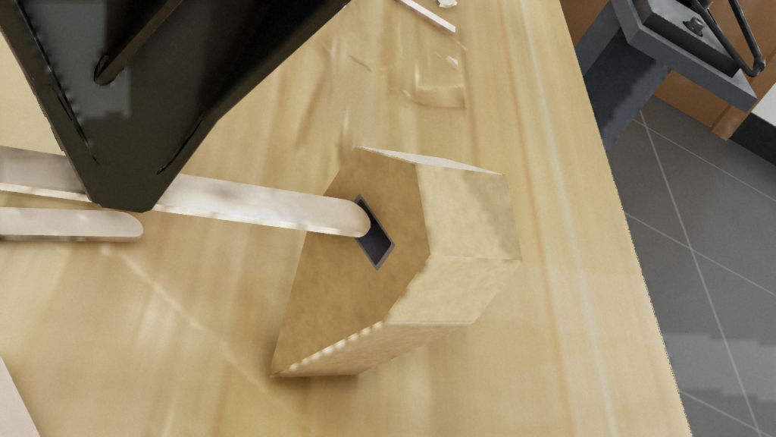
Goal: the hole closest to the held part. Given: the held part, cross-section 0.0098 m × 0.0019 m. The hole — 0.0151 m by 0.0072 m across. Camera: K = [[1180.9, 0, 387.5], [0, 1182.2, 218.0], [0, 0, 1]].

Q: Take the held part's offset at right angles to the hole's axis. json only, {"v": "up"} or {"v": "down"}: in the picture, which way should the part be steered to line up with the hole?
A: {"v": "down"}

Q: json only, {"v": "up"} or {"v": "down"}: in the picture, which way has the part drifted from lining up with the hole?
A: {"v": "up"}

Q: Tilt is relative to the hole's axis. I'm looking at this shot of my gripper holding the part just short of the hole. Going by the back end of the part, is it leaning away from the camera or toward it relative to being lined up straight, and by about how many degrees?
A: Away from the camera, 5°

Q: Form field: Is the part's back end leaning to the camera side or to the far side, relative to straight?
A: The back end leans 5° to the far side.

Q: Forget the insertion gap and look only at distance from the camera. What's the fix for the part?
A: Move it away from the camera.

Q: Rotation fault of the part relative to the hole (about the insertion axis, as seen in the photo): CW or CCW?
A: CW

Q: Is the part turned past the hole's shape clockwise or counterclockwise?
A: clockwise

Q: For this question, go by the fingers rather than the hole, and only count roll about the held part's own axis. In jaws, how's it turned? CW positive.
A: +6°

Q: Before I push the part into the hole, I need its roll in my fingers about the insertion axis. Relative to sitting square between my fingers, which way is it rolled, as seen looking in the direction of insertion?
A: Clockwise

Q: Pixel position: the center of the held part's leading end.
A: (367, 220)

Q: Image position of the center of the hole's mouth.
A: (368, 231)

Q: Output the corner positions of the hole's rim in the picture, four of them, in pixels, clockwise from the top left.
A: (360, 198), (392, 243), (375, 266), (345, 220)

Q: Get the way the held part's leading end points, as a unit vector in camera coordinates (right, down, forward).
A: [0.77, 0.12, 0.62]

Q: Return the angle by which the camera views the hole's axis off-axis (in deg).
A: 47°

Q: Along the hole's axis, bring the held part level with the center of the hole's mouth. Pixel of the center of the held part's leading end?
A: (377, 221)

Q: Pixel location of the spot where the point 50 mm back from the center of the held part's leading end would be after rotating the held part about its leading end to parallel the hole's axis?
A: (180, 204)
